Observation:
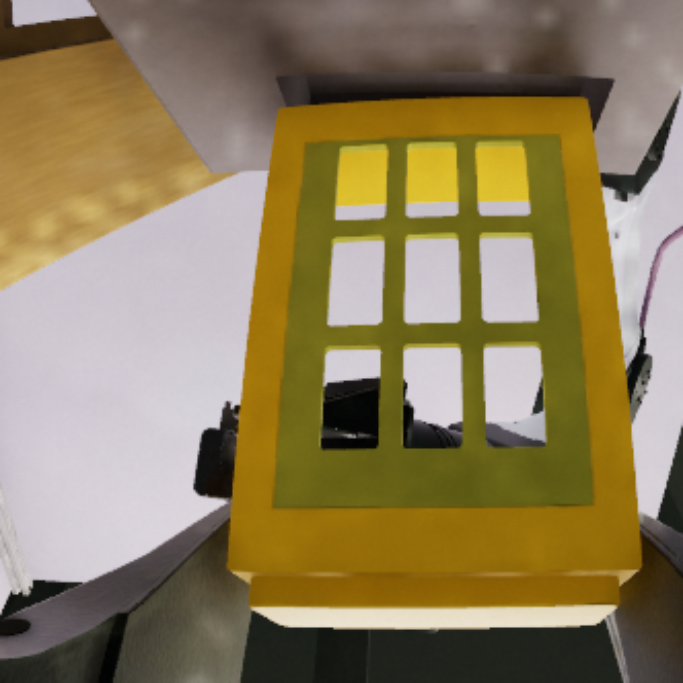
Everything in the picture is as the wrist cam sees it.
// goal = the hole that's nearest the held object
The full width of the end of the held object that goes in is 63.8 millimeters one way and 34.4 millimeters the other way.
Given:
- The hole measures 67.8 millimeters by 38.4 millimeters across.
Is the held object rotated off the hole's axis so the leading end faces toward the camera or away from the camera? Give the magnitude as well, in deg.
Away, 15°

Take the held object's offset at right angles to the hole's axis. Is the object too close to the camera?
No.

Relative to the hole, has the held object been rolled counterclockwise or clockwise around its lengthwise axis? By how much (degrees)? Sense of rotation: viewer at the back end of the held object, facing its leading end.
Counterclockwise, 2°

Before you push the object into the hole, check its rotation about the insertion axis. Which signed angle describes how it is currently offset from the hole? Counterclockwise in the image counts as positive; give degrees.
+2°

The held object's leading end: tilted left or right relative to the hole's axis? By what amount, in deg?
Left, 1°

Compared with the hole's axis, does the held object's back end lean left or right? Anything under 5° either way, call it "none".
none

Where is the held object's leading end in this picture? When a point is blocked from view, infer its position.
(434, 151)

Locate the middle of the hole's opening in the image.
(444, 117)

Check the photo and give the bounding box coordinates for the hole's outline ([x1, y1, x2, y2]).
[272, 76, 614, 159]

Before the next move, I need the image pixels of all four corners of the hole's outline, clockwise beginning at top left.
(272, 76), (614, 78), (585, 159), (306, 156)

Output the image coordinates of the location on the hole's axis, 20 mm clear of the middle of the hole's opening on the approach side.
(443, 199)

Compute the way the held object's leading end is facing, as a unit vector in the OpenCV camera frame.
[0.01, -0.95, 0.31]

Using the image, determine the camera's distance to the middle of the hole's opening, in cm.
17.5 cm

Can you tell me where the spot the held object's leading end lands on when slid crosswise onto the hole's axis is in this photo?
(444, 143)

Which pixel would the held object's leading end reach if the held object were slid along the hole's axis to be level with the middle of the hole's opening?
(434, 125)

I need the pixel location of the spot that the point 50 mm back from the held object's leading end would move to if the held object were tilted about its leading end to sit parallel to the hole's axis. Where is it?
(430, 373)
